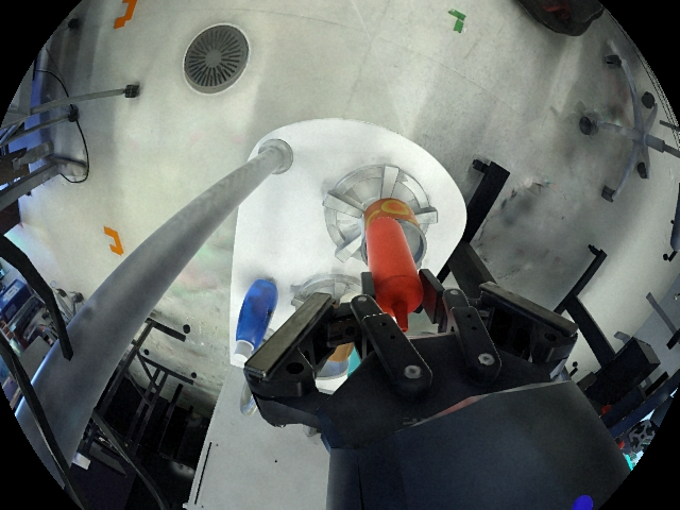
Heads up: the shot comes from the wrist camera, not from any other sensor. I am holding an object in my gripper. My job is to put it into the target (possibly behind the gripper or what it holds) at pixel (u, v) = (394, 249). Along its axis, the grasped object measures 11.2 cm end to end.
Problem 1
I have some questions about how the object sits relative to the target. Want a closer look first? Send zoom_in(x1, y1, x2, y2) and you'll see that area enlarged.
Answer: zoom_in(240, 110, 480, 350)
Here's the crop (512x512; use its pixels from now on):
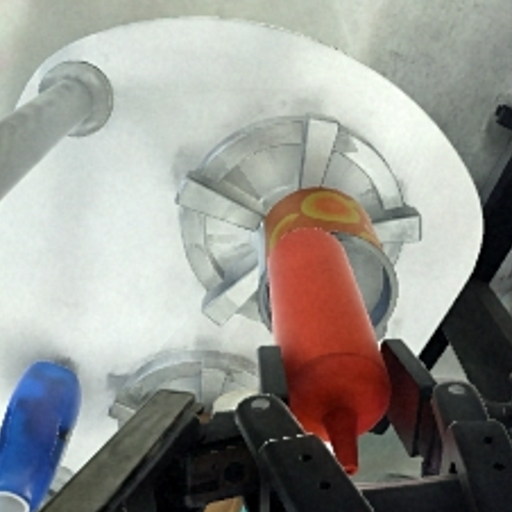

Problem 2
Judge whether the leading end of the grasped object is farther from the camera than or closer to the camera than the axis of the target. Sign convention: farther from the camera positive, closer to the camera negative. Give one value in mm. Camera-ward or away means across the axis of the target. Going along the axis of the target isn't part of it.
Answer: -22.7

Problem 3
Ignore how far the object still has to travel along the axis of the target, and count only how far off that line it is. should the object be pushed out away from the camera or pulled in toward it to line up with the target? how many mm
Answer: pushed out away from the camera, 22.7 mm

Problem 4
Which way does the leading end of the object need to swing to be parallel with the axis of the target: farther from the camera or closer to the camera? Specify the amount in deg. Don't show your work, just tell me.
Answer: 0°
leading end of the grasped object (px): [306, 262]
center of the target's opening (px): [328, 297]
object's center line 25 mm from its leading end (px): [313, 293]
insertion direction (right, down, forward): [0.05, -0.56, 0.83]
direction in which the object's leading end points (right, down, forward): [0.04, -0.56, 0.83]
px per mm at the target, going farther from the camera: 1.8
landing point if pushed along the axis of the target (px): [305, 258]
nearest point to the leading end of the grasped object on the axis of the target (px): [329, 302]
